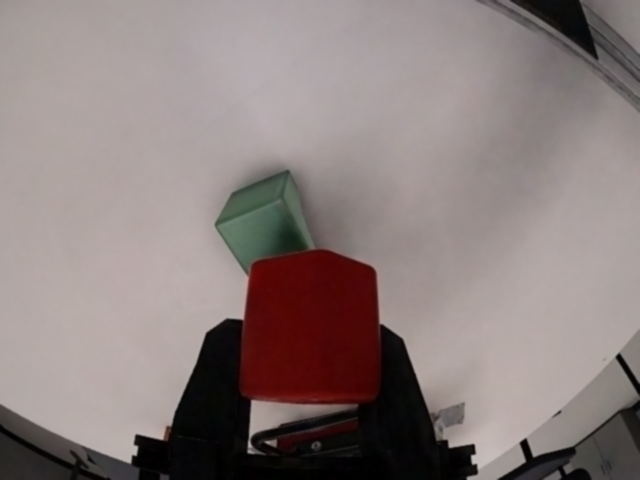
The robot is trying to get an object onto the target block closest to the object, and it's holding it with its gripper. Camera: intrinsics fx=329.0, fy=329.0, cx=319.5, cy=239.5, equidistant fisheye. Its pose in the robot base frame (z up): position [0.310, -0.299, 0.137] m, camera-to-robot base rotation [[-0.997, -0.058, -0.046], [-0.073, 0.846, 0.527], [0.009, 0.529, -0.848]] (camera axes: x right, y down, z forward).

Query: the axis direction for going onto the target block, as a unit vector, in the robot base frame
[0.00, 0.00, -1.00]
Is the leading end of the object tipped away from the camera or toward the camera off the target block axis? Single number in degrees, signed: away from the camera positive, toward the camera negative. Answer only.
-27
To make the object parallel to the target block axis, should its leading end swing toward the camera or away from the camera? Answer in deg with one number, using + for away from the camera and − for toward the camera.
27
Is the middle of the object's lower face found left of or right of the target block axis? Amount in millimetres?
Right, 11.8 mm
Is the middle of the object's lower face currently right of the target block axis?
Yes
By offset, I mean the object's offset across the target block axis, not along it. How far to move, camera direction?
14.8 mm away from the camera.
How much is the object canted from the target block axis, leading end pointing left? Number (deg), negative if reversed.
1
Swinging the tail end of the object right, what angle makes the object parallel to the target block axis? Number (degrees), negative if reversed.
-1
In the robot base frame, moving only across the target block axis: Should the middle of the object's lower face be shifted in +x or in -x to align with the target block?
+x
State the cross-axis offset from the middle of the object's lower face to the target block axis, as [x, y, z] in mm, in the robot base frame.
[12.4, 14.3, 0.0]
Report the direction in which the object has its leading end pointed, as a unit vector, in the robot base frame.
[0.01, -0.46, -0.89]
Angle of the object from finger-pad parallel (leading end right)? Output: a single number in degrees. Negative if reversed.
0
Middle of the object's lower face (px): (312, 277)
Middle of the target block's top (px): (280, 271)
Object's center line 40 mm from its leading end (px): (308, 398)
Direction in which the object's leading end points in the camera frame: [0.02, -0.86, 0.51]
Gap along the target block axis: 21.0 mm
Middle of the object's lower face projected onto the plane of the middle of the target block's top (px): (312, 243)
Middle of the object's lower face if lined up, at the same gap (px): (275, 306)
